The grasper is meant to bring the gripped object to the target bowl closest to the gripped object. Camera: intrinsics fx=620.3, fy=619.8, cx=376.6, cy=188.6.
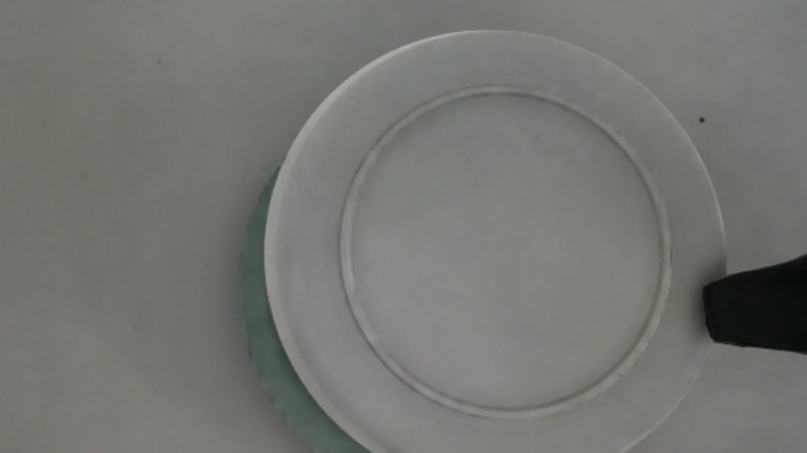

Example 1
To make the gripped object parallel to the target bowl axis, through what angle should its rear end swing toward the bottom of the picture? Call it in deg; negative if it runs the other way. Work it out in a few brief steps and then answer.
Leading end at (493, 248)
20 mm back along its center line: (504, 246)
If it were straight, that would be at (505, 241)
The difference has a component of 5.0 px toward the bottom of the picture
At about 2.66 px/mm, that's 5.0 / 2.66 = 1.9 mm
Its rear end leans asin(1.9 / 20) = 5° that way, so its leading end points toward the top of the picture
Final answer: -5
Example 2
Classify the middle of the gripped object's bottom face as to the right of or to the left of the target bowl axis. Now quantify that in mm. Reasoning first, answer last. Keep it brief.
Leading end at (493, 248), target bowl at (445, 277)
Gap along the axis ≈ 31.4 mm
Pushed straight on, it lands at (477, 258)
Its miss has a component of 32.4 px to the right
Scale that way ≈ 2.2 px/mm
Offset = 32.4 / 2.2 = 14.7 mm
Final answer: Right, 14.7 mm
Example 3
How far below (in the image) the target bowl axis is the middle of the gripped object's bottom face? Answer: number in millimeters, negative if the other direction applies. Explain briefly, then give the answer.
Leading end at (493, 248), target bowl at (445, 277)
Gap along the axis ≈ 31.4 mm
Pushed straight on, it lands at (477, 258)
Its miss has a component of 20.0 px toward the top of the picture
Scale that way ≈ 2.22 px/mm
Offset = 20.0 / 2.22 = 9.0 mm
Final answer: -9.0
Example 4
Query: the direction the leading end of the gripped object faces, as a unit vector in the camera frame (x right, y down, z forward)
[-0.02, 0.14, 0.99]
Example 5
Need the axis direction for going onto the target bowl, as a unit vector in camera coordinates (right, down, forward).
[-0.05, 0.23, 0.97]
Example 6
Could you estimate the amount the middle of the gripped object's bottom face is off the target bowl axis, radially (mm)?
17.3 mm
